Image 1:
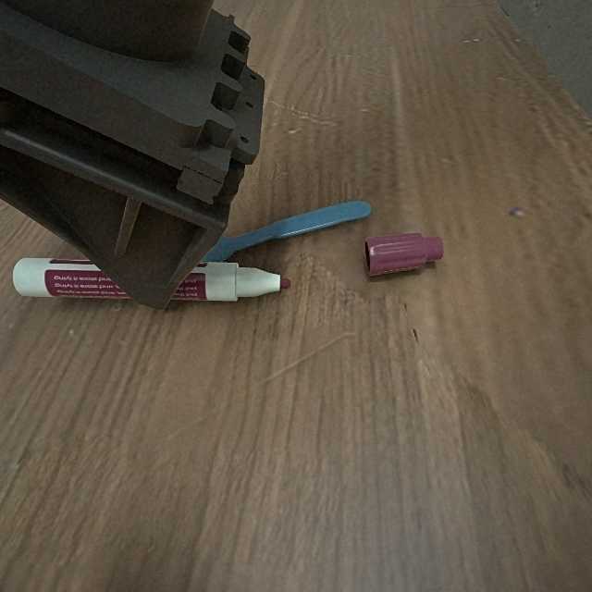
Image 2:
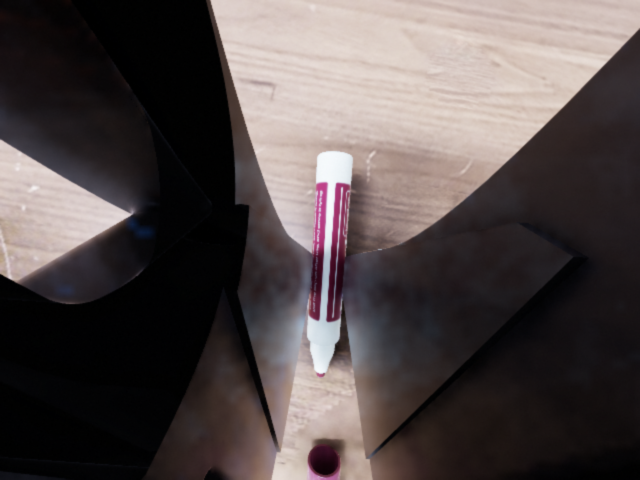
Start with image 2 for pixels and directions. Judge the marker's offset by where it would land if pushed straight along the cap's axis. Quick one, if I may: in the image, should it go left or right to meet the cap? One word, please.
right
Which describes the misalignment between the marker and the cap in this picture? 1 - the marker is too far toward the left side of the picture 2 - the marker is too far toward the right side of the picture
1
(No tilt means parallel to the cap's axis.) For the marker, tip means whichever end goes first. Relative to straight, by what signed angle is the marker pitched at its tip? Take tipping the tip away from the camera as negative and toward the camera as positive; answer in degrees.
-12°
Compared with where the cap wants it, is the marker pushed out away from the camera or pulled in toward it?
Pushed out
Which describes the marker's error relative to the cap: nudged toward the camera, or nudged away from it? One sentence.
It's nudged away from the camera.
